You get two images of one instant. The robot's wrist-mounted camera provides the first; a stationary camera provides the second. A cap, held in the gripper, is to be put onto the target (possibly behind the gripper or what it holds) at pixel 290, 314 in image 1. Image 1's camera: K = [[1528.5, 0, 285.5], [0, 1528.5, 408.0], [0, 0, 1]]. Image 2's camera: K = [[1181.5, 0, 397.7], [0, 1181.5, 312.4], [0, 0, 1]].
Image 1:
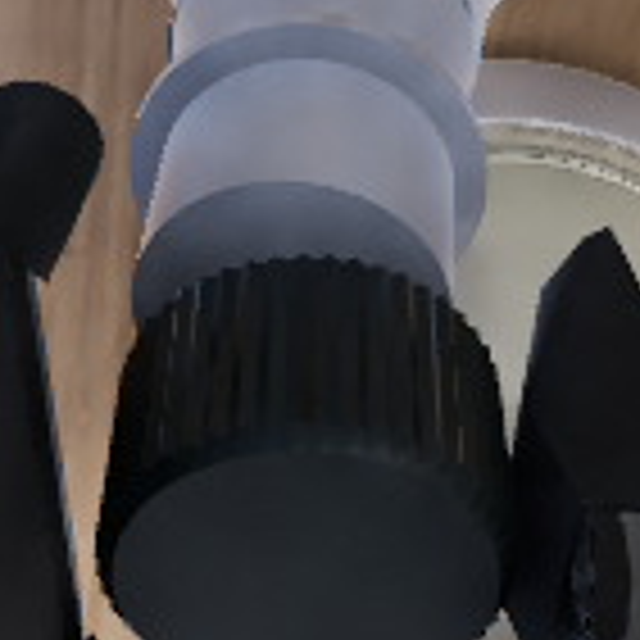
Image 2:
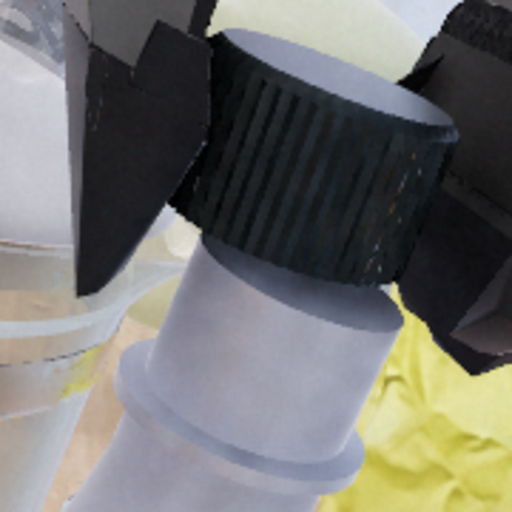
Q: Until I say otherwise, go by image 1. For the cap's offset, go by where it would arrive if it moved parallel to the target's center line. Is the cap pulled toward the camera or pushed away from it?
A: pushed

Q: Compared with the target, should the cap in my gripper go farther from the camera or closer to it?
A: It should go closer to the camera.

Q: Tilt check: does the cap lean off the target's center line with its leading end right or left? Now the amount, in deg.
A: Left, 3°

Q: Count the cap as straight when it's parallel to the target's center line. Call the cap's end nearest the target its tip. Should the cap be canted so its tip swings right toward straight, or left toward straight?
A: Right

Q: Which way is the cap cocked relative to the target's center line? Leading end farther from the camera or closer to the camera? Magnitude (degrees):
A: 0°
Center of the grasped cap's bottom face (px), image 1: x=309, y=404
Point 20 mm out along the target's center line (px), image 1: x=268, y=494
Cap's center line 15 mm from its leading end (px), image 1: x=306, y=541
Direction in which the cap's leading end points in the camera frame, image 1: [0.03, -0.69, 0.72]
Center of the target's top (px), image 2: x=304, y=275
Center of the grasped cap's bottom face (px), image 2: x=282, y=227
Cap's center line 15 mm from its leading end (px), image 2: x=326, y=112
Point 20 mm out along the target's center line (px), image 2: x=375, y=121
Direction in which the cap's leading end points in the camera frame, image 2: [-0.37, 0.88, 0.30]
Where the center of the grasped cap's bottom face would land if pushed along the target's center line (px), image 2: x=273, y=247
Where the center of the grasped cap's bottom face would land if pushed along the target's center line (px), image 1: x=311, y=381
